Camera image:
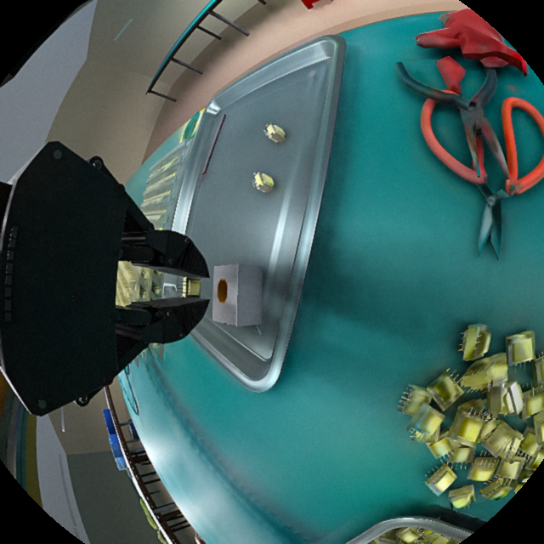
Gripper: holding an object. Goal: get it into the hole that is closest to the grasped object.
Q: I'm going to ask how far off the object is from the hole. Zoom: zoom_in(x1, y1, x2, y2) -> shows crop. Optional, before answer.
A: zoom_in(160, 220, 260, 320)
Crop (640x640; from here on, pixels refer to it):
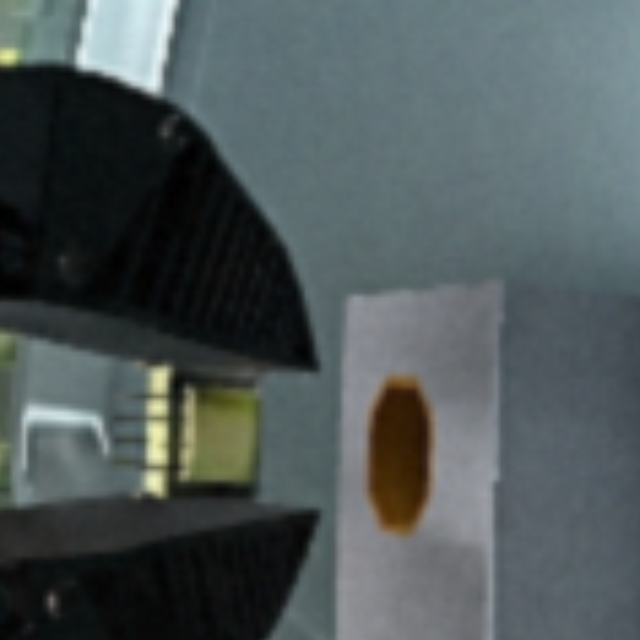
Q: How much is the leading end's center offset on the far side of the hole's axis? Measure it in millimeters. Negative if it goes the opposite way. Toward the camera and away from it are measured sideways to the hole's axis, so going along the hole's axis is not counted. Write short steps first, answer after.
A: Leading end at (251, 436), hole at (398, 455)
Gap along the axis ≈ 20.1 mm
Pushed straight in, it lands at (373, 441)
Its miss has a component of 25.9 px to the far side
Scale that way ≈ 3.73 px/mm
Offset = 25.9 / 3.73 = 6.9 mm
Final answer: 6.9
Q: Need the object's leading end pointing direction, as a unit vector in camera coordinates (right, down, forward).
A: [0.68, 0.08, 0.72]
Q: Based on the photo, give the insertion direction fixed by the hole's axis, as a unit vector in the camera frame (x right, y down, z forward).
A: [0.70, 0.07, 0.71]
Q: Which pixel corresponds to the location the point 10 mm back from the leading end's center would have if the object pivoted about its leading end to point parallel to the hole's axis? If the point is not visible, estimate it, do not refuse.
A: (185, 433)
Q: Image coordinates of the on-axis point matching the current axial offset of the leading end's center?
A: (274, 451)
